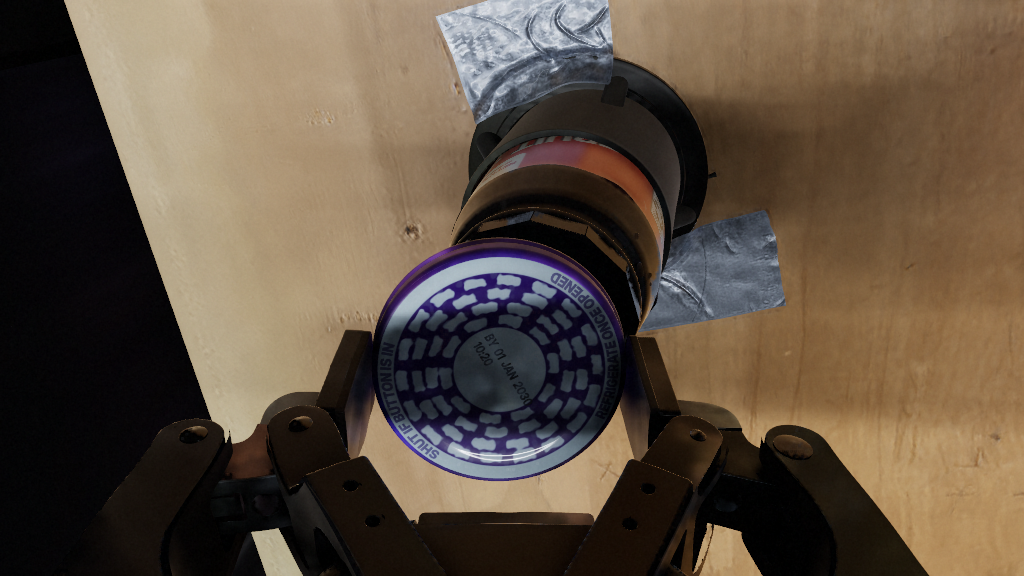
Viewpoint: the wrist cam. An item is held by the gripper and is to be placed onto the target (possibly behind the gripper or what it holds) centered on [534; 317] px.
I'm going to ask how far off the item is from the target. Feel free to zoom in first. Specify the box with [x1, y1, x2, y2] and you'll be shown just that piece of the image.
[370, 120, 760, 510]
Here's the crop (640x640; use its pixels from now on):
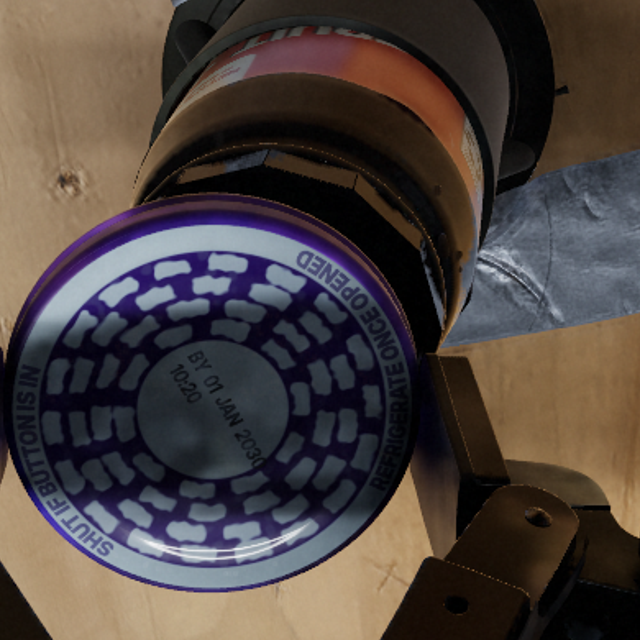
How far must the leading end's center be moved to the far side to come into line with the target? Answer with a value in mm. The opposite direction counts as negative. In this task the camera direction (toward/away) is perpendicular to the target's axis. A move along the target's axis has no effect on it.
-2
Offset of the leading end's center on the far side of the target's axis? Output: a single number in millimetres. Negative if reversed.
2
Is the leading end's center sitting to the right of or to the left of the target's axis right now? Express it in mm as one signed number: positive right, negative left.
-5
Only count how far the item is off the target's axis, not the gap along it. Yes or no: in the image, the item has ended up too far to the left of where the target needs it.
Yes
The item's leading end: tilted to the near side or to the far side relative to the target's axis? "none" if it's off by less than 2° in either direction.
Far side
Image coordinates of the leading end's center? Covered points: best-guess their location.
(212, 391)
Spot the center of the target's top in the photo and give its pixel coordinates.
(269, 323)
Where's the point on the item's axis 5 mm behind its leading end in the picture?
(212, 404)
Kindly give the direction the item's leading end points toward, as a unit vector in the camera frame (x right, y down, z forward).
[-0.03, -0.33, 0.94]
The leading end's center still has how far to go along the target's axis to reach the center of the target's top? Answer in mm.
24 mm
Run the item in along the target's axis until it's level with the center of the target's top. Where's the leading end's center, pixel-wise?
(239, 321)
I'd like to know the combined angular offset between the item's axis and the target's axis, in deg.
15
